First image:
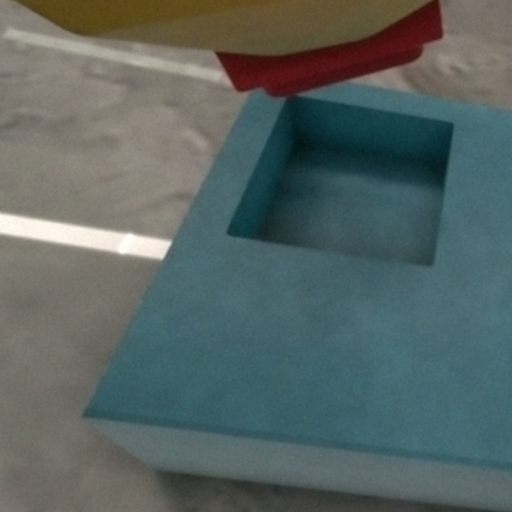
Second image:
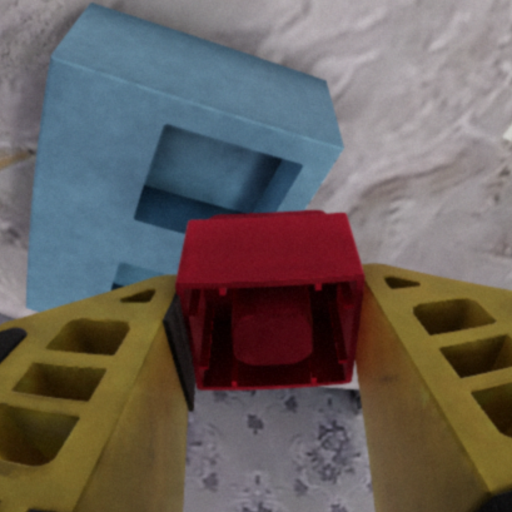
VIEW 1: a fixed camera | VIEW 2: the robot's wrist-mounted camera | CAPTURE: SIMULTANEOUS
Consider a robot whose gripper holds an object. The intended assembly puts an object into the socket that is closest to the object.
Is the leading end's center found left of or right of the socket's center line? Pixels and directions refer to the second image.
Right
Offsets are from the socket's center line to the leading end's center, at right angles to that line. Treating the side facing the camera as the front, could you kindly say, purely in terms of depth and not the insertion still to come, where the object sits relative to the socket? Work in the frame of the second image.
In front of it
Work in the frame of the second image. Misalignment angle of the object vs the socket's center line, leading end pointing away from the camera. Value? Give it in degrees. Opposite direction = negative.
12
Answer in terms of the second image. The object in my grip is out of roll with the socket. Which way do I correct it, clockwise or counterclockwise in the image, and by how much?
Clockwise, by 24°.
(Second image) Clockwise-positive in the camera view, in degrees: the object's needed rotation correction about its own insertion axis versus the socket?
24°
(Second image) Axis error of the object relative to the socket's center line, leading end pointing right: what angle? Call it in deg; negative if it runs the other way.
1
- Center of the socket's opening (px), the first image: x=353, y=172
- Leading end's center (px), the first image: x=334, y=30
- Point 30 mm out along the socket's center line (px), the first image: x=351, y=44
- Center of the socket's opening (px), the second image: x=212, y=195
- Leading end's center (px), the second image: x=269, y=260
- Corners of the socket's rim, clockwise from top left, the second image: x=164, y=123, x=304, y=164, x=252, y=250, x=132, y=219
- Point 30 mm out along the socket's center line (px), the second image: x=205, y=290
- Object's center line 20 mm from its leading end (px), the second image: x=272, y=325
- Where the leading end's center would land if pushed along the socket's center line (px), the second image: x=266, y=192
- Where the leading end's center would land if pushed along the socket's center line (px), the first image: x=338, y=120
